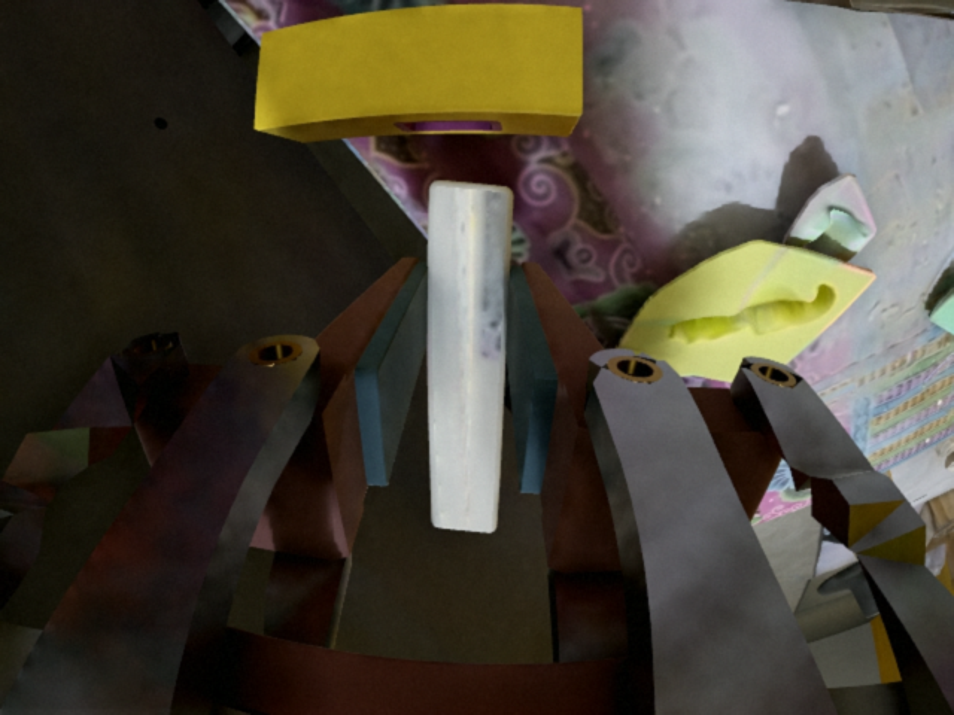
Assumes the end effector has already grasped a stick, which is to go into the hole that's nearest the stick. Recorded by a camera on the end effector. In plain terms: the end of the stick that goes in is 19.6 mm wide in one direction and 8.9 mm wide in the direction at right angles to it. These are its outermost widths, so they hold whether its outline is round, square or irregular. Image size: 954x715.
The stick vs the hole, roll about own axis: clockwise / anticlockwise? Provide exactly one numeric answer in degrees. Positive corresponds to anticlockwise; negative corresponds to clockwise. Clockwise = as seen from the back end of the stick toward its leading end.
-4
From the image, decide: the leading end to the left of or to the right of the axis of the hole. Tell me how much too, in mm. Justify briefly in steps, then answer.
Leading end at [470, 181], hole at [448, 126]
Gap along the axis ≈ 14.7 mm
Pushed straight in, it lands at [472, 122]
Its miss has a component of 23.6 px to the right
Scale that way ≈ 4.14 px/mm
Offset = 23.6 / 4.14 = 5.7 mm
Answer: Right, 5.7 mm
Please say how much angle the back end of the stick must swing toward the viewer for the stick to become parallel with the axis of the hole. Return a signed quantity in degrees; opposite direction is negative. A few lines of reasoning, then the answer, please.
If it were straight, the stick would be seen about 85° from end-on
It's seen about 85° from end-on
Its back end leans 85 - 85 = 0°
Answer: 0
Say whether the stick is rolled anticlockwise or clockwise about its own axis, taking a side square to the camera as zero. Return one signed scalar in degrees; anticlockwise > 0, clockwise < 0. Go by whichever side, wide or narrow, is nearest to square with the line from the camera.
3
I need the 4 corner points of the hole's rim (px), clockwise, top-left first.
[401, 123], [490, 121], [493, 130], [412, 131]
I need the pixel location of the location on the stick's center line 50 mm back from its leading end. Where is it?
[463, 380]
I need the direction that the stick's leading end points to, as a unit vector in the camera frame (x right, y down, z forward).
[0.04, -0.95, -0.30]
